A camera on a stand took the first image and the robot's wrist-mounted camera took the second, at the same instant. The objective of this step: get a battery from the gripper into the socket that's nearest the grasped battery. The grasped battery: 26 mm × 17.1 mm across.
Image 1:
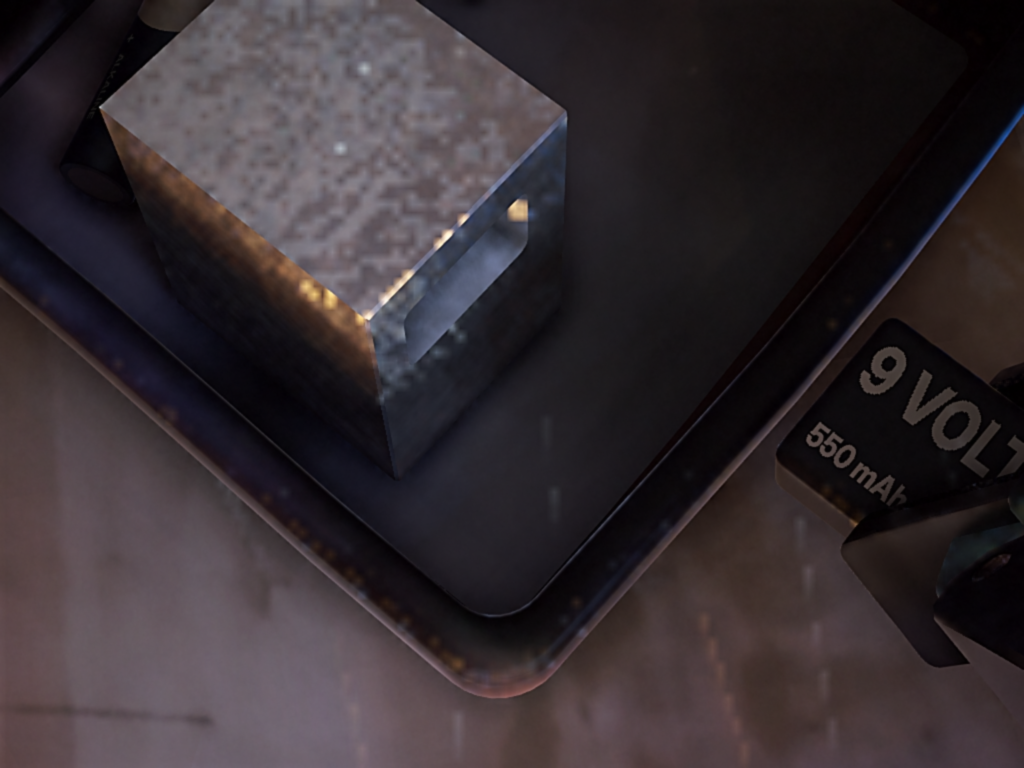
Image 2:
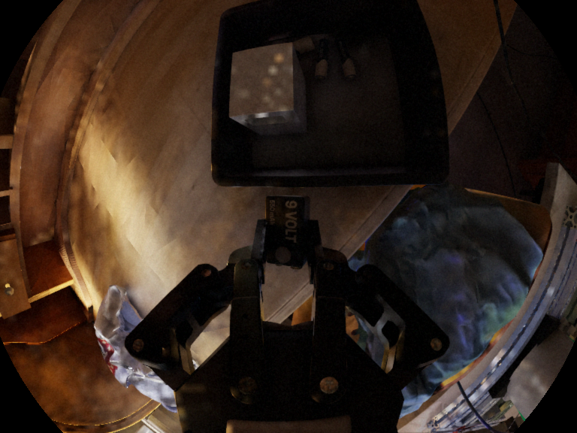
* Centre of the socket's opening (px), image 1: (467, 280)
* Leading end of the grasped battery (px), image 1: (828, 397)
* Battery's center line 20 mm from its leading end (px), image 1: (945, 485)
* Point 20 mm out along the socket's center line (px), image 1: (572, 361)
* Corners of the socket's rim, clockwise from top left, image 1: (527, 188), (527, 245), (410, 369), (402, 317)
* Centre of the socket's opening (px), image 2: (266, 120)
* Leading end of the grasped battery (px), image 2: (288, 195)
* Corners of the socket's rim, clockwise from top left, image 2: (243, 119), (282, 115), (288, 122), (252, 125)
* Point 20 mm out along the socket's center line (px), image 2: (266, 148)
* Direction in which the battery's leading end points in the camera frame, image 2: [0.01, -0.99, -0.15]
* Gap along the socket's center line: 0.052 m
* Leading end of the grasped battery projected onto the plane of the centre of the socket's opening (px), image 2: (287, 116)
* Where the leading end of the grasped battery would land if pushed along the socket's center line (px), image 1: (540, 181)
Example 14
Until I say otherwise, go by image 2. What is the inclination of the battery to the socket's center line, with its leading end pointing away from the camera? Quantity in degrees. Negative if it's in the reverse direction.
1
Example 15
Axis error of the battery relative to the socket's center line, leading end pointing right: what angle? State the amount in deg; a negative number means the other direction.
1
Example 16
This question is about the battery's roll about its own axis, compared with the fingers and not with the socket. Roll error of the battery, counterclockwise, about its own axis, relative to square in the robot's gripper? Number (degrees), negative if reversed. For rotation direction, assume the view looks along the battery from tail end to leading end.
21
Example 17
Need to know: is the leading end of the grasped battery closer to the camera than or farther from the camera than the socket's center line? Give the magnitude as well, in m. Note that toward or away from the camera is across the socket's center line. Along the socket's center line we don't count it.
Closer, 0.011 m
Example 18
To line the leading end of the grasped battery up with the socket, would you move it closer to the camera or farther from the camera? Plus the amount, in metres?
Farther, 0.011 m
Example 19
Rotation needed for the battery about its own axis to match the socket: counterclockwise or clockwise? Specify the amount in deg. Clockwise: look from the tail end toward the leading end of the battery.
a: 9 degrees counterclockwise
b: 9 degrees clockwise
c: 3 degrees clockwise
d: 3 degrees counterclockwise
b
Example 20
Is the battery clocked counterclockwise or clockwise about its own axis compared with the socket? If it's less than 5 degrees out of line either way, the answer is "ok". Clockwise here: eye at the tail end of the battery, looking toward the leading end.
Counterclockwise
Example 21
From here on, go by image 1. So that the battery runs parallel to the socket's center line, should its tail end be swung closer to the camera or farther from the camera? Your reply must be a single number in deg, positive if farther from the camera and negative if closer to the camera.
1
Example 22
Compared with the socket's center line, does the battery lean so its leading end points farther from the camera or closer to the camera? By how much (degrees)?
Farther, 1 degree
